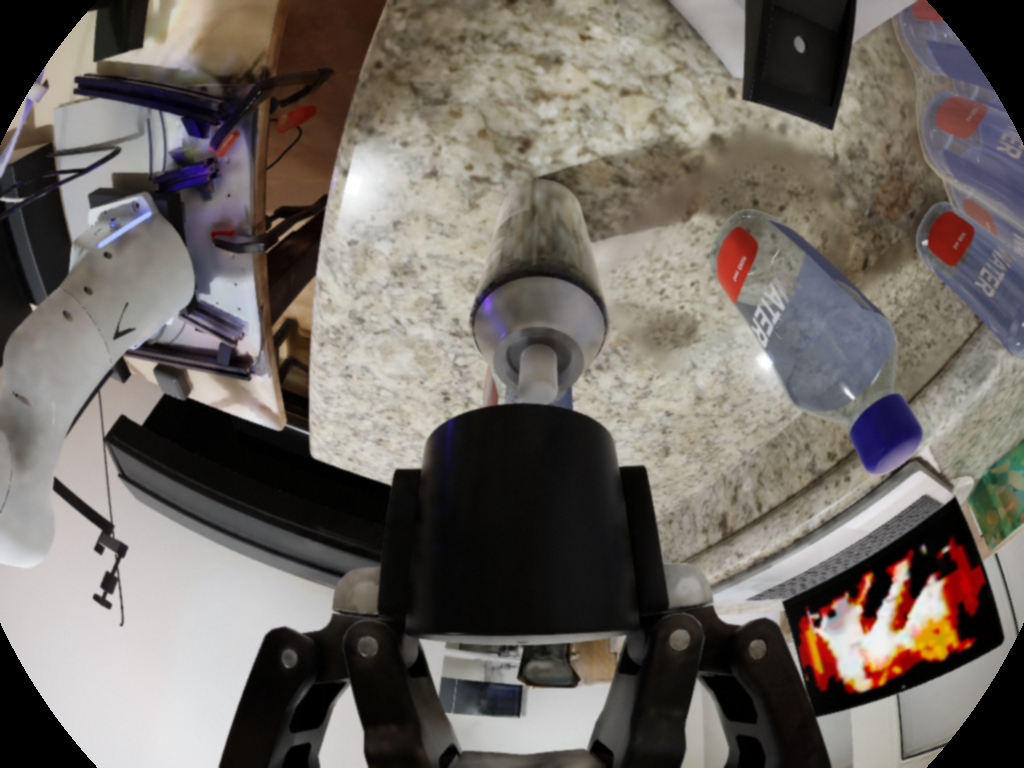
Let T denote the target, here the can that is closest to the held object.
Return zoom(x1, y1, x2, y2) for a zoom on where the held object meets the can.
zoom(340, 340, 640, 640)
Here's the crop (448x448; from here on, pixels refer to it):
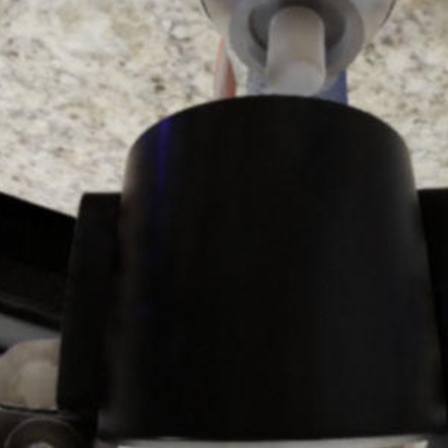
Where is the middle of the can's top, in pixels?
x=295, y=81
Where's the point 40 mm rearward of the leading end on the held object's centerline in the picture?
x=272, y=404
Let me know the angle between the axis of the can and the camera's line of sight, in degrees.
45 degrees
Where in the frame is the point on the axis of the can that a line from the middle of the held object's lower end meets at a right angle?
x=292, y=171
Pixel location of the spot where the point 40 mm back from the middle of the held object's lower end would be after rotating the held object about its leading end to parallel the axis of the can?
x=253, y=399
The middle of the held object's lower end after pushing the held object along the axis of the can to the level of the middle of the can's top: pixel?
x=274, y=90
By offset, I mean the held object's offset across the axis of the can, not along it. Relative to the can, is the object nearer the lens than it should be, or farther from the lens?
Farther
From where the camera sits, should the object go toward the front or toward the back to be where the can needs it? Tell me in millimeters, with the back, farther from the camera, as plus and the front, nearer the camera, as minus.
-3.0 mm
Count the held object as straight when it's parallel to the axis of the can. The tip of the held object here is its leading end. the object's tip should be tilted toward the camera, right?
no
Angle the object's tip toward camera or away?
away
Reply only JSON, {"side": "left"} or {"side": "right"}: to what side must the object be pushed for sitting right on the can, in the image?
{"side": "right"}
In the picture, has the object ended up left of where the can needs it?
Yes
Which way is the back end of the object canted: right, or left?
It's canted right.
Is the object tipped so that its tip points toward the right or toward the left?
Its tip points toward the left.
